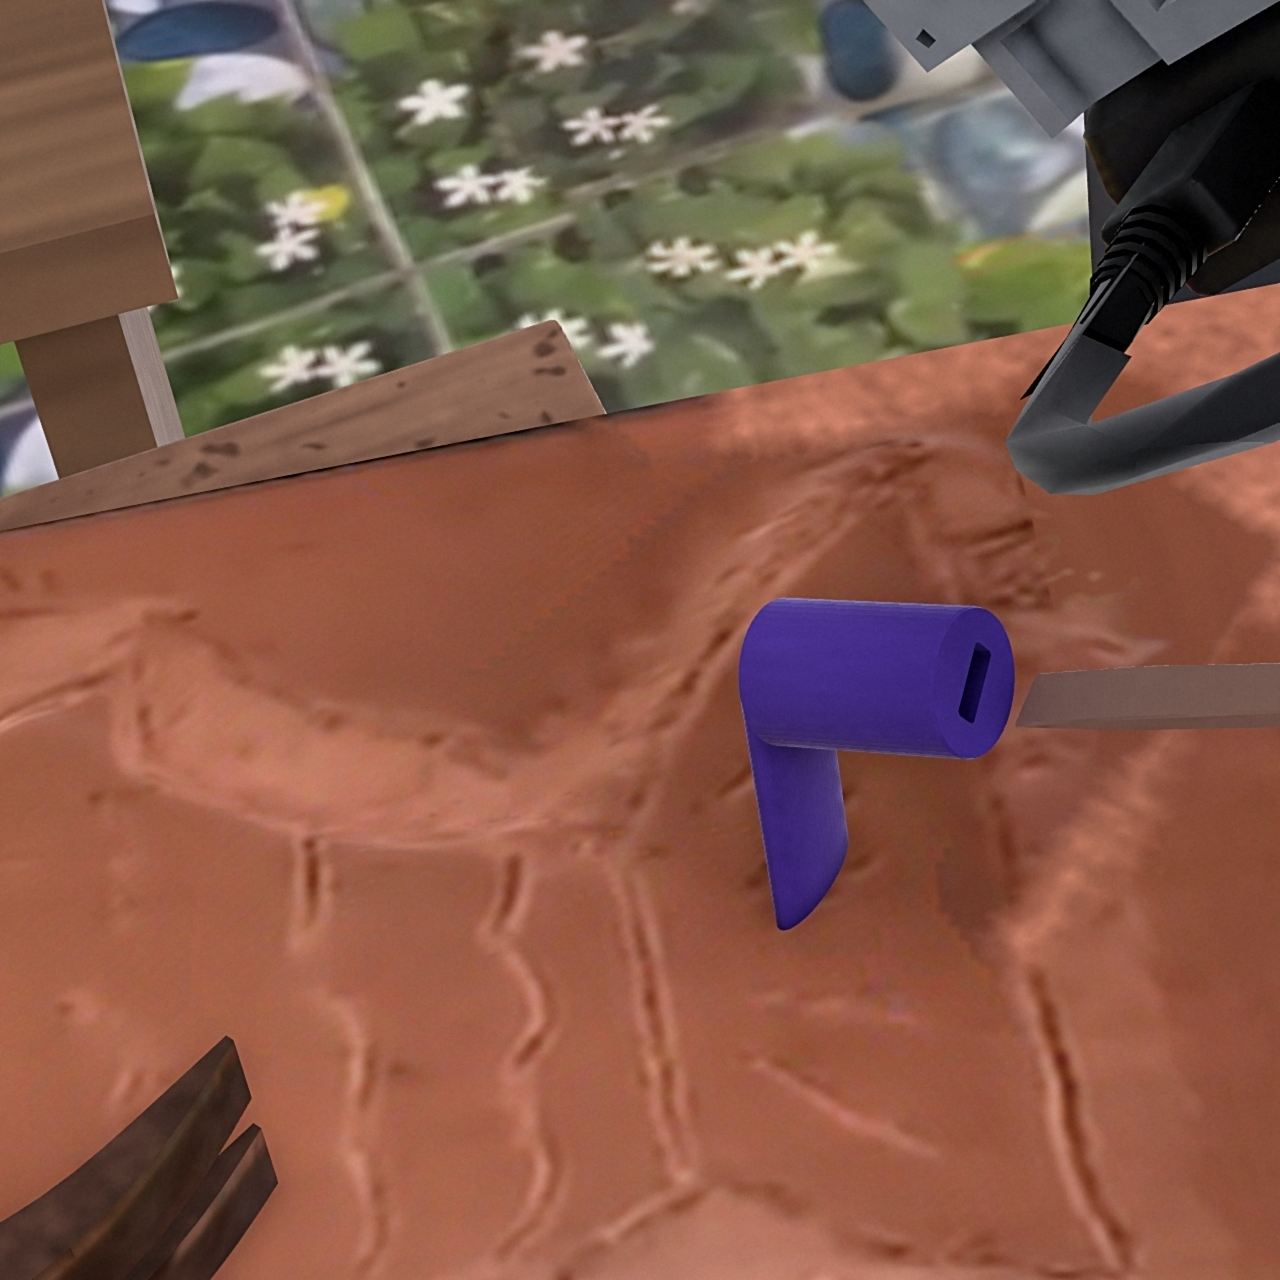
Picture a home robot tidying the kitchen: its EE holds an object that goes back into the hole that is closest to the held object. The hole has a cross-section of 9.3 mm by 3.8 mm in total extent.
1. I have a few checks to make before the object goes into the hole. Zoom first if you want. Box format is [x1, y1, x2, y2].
[880, 480, 1280, 880]
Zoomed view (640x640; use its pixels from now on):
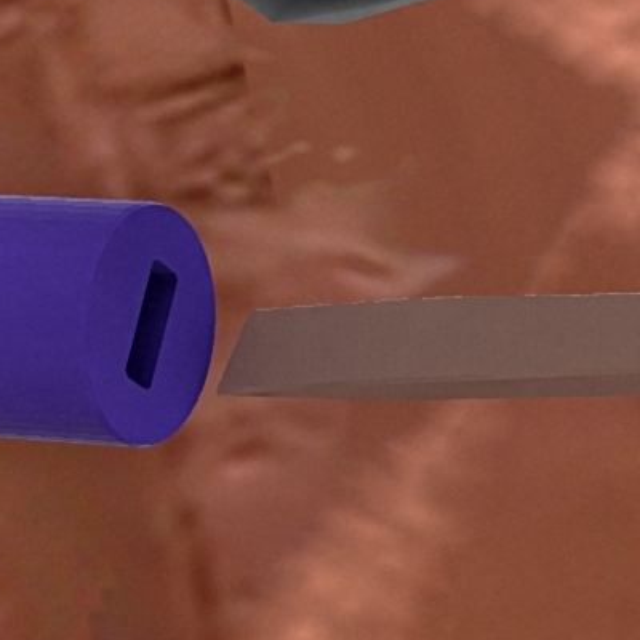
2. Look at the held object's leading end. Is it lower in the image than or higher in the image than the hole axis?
lower
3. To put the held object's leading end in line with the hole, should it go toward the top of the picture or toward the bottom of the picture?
up
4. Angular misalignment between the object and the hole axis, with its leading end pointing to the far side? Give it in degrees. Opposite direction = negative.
3.0
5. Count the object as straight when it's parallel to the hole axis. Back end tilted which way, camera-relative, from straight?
Toward the camera.
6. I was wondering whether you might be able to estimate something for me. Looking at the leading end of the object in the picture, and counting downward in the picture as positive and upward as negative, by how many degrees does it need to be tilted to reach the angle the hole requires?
-3.9°
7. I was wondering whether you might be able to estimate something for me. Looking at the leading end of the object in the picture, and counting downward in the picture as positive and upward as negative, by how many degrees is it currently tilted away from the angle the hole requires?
+3.9°
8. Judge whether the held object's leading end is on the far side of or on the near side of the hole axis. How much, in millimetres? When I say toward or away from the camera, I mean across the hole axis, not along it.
7.6 mm to the far side
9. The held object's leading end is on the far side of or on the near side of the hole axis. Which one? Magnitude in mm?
7.6 mm to the far side
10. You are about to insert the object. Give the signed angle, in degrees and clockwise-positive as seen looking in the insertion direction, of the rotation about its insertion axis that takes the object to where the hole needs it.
-16.6°
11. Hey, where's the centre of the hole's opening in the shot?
(151,324)
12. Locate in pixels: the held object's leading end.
(235,352)
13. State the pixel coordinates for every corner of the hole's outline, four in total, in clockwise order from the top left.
(154,256), (178,276), (149,392), (124,374)
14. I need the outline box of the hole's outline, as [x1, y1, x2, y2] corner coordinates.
[124, 256, 178, 392]
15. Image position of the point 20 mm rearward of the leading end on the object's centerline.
(465,347)
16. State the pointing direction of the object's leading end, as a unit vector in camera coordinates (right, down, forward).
[-0.76, 0.03, 0.65]
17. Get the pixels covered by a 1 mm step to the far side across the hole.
7.3
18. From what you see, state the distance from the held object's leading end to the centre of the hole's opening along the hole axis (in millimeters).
2.6
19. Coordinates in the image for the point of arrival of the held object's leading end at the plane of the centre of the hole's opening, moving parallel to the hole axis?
(205,350)
